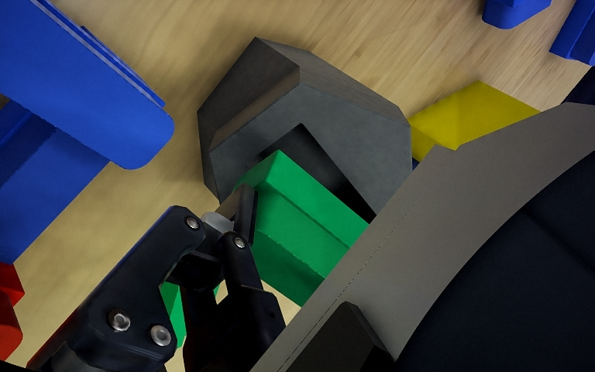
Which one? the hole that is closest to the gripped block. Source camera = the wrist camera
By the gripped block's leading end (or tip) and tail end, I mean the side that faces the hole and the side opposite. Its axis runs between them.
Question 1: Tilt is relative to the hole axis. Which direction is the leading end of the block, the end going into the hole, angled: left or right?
right
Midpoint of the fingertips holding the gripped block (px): [293, 240]

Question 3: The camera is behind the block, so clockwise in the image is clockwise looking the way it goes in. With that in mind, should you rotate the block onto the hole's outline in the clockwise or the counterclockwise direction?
Rotate it in the clockwise direction.

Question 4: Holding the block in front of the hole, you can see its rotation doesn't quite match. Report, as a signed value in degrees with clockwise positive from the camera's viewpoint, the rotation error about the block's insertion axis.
-8 degrees
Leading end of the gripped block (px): [308, 204]

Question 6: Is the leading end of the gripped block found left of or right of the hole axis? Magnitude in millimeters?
3.7 mm left

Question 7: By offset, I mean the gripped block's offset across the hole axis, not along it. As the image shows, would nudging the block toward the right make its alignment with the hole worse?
No

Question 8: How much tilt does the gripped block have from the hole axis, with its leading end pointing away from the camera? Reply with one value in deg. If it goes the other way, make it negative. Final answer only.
-20

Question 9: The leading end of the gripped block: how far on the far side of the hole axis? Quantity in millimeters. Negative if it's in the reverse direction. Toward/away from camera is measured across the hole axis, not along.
-0.4
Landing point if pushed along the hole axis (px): [307, 191]
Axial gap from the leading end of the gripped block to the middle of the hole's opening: 13.5 mm
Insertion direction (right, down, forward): [0.00, -0.44, 0.90]
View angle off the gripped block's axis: 50 degrees

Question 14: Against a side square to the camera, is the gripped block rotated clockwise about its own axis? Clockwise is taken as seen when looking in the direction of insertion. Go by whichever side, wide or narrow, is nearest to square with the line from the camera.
Yes
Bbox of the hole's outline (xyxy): [246, 122, 380, 253]
